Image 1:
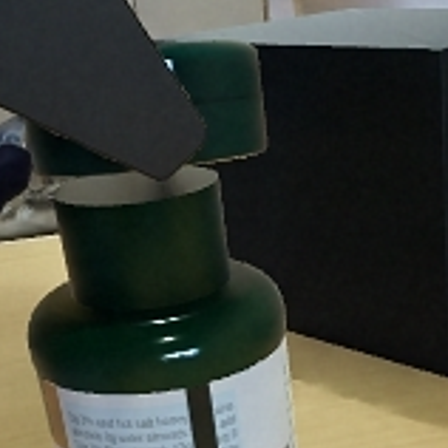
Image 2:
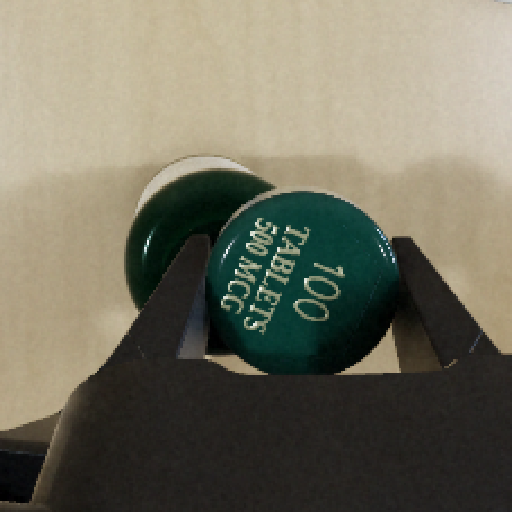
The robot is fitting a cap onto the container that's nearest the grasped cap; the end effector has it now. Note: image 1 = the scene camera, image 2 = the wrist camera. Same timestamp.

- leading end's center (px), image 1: [154, 163]
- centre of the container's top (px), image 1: [136, 184]
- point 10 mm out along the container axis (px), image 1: [127, 129]
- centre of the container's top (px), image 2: [229, 285]
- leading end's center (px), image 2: [300, 272]
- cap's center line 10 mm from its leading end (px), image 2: [301, 281]
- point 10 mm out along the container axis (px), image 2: [233, 295]
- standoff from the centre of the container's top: 6.4 mm
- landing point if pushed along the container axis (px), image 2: [295, 267]
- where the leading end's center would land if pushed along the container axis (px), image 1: [159, 200]
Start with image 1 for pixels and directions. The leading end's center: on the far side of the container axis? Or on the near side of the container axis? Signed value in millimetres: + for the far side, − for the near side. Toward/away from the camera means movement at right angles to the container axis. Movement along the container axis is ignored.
-15.3
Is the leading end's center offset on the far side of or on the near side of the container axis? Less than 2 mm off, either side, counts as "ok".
near side
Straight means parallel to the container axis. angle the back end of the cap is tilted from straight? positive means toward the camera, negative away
-8°
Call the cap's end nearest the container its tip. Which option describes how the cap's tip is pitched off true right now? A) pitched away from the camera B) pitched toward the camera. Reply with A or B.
B
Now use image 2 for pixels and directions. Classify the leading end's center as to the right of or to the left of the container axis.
right
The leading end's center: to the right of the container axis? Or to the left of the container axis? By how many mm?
15.3 mm right
